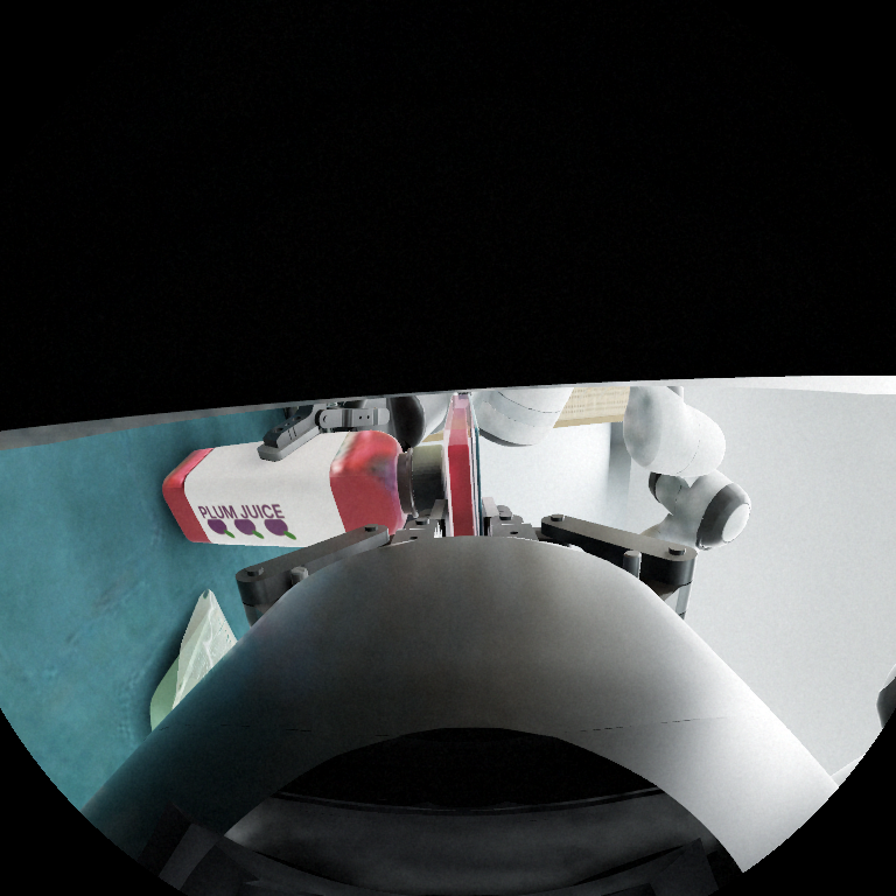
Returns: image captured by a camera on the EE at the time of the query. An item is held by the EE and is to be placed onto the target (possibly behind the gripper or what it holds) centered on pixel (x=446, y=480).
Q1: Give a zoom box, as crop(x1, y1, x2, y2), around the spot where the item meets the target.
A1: crop(300, 350, 600, 650)
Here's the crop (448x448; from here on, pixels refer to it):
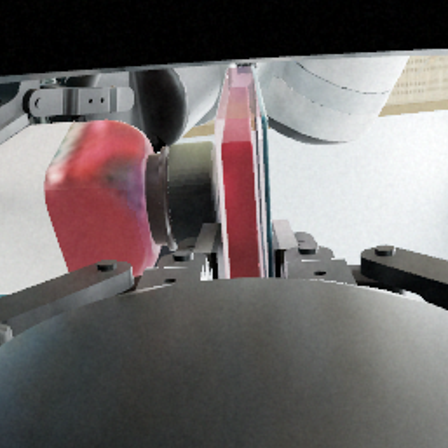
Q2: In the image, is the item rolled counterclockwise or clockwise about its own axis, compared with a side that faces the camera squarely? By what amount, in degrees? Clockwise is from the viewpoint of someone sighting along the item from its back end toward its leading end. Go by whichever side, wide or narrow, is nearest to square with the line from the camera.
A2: counterclockwise, 20 degrees
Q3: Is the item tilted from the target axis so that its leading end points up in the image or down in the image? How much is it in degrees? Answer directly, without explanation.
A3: up, 1 degree
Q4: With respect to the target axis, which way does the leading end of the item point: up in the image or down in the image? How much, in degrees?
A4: up, 1 degree
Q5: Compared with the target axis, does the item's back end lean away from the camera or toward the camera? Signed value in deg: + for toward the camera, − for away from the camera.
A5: 0
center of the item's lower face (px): [229, 194]
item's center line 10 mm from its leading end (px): [255, 193]
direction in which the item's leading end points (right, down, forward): [-1.00, 0.06, 0.05]
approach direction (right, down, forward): [-1.00, 0.08, 0.04]
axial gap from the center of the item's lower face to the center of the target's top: 3.9 mm
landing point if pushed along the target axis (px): [219, 195]
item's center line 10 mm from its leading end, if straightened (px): [255, 192]
